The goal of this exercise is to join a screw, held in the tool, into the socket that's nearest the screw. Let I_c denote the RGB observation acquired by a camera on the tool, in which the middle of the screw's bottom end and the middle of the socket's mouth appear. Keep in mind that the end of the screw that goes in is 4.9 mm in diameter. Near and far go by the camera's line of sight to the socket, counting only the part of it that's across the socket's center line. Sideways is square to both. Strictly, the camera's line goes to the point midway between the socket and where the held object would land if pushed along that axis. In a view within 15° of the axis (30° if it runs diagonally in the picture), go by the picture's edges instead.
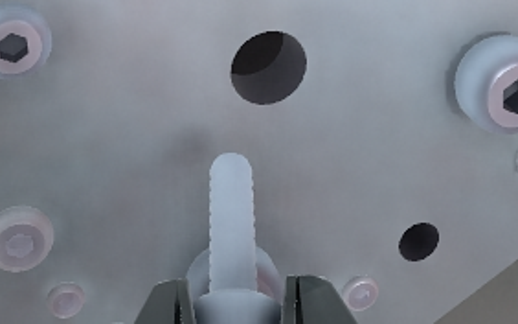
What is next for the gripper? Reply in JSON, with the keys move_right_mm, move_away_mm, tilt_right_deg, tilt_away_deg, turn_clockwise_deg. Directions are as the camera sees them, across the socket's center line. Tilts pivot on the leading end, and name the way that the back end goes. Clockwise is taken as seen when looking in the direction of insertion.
{"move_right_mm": 10.3, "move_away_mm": -3.0, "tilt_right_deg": 18, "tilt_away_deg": -2, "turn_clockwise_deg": 0}

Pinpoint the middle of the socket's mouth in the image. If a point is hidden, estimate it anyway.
[268, 68]

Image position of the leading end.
[230, 167]

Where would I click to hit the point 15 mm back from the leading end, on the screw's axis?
[232, 263]

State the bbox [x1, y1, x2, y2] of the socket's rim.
[230, 30, 306, 104]

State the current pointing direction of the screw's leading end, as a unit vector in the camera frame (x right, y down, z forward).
[-0.02, -0.48, 0.88]

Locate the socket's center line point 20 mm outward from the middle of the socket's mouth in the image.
[326, 145]

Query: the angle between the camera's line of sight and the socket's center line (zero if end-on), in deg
30.5

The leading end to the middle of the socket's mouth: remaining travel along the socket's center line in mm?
8.9 mm

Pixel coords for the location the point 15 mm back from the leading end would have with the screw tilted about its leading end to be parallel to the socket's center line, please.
[270, 239]

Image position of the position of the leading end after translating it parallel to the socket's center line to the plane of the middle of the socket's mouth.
[211, 131]
